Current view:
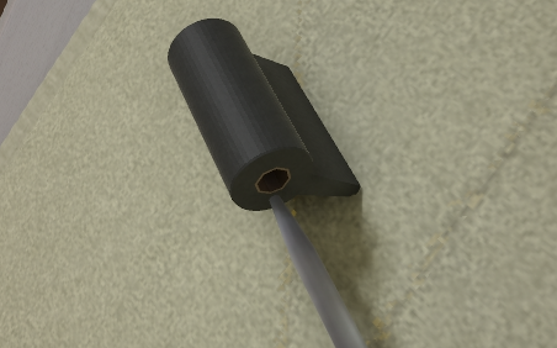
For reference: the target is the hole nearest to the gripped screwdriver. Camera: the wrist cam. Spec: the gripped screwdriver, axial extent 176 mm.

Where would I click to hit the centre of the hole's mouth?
(273,181)

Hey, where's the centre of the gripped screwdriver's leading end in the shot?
(273,197)

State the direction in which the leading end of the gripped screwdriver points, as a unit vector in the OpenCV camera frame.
[-0.37, -0.75, 0.55]

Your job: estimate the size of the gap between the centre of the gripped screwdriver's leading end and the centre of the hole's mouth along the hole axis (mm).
1.6

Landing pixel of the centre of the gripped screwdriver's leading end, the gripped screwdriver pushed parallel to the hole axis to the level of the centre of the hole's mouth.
(271,192)

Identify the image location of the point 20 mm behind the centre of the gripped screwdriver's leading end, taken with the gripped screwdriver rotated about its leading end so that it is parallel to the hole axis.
(307,262)

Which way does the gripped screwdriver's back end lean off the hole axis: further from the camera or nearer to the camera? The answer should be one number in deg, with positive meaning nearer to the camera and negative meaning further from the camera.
0

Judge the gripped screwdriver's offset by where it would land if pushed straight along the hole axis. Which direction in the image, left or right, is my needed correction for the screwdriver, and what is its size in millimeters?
Right, 1.6 mm

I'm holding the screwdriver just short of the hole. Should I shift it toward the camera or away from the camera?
I should shift it toward the camera.

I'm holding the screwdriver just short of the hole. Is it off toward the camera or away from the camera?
It's off away from the camera.
